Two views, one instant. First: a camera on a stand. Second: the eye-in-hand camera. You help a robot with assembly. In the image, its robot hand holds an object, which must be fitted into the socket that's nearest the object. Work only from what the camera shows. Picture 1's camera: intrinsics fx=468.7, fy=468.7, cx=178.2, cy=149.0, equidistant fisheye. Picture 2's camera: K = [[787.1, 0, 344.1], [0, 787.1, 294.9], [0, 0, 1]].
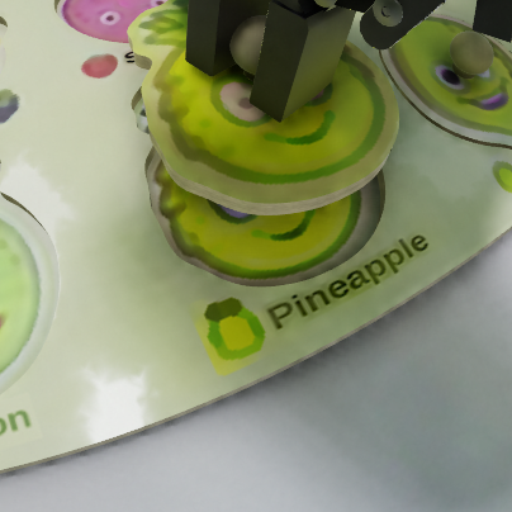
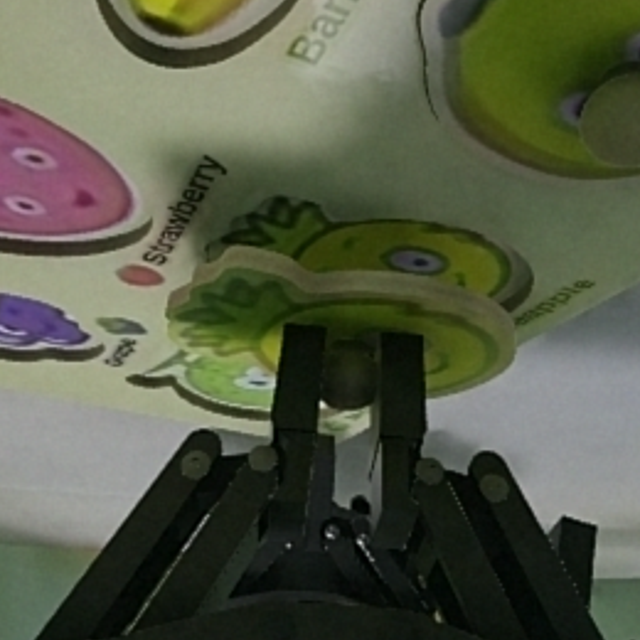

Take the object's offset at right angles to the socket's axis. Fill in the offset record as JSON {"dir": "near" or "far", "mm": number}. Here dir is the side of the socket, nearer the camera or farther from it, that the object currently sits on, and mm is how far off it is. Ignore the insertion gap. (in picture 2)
{"dir": "near", "mm": 5.5}
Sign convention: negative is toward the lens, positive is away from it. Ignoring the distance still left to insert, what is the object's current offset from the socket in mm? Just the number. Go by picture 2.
-5.5
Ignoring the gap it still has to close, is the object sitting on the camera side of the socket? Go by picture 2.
Yes
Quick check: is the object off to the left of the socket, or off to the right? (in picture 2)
It's off to the left.
